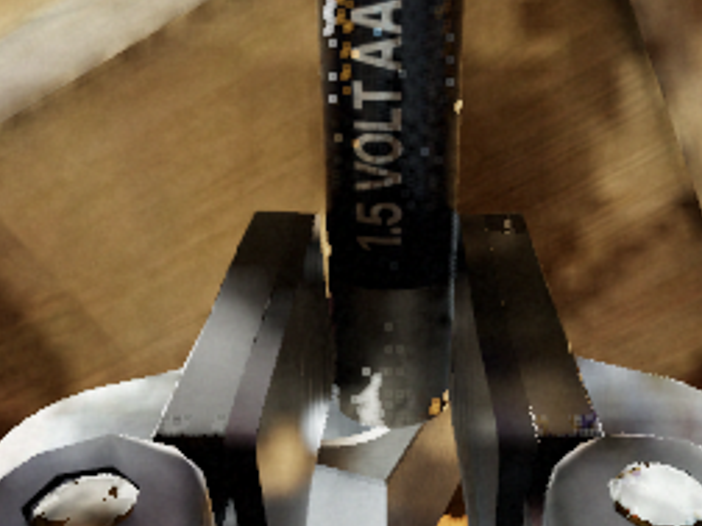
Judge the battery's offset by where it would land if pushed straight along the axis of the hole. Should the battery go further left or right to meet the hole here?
left

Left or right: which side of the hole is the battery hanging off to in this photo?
right

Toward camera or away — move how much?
4.6 mm away from the camera.
